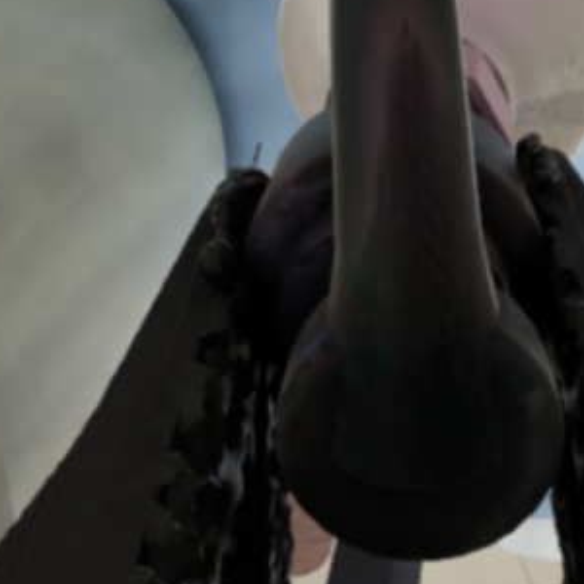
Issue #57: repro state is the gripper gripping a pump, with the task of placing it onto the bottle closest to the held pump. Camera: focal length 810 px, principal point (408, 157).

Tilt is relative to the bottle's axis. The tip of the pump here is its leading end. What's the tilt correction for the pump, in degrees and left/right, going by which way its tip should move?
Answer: 5° right
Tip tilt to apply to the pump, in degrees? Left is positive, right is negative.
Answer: -5°
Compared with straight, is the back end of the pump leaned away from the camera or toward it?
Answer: Toward the camera
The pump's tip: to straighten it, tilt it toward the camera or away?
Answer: Toward, by 6°.
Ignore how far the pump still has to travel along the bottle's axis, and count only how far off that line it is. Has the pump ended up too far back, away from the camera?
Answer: Yes
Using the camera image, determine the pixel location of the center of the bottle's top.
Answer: (409, 152)
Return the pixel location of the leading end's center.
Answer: (398, 219)
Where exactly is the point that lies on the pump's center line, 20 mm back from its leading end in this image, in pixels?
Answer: (396, 303)
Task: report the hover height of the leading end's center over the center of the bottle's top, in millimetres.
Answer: 11.1
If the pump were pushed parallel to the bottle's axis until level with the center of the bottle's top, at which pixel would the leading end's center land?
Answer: (409, 180)
